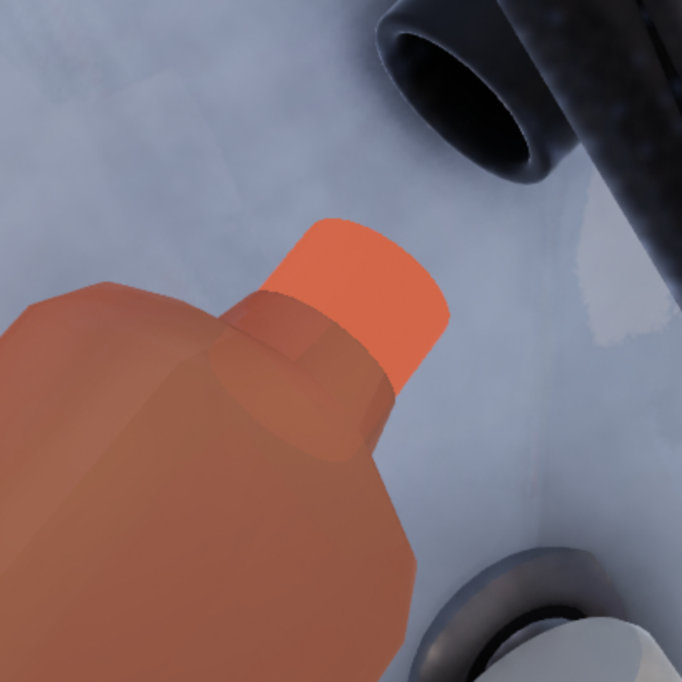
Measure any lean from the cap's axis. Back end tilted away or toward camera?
toward
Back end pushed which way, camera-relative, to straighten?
Away from the camera.
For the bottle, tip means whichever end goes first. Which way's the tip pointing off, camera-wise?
Away from the camera.
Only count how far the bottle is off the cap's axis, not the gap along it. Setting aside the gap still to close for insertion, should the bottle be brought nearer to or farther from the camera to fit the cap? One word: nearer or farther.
nearer
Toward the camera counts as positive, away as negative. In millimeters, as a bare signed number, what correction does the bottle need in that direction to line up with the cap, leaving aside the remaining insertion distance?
4
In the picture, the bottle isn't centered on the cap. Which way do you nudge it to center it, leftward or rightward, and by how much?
Leftward, 9 mm
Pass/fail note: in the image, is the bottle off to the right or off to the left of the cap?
Off to the right
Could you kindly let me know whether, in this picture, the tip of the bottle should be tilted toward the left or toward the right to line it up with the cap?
The tip should be tilted toward the right.
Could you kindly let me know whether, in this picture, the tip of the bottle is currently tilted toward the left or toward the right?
The tip is tilted toward the left.
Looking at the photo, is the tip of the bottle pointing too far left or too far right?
It's pointing too far left.
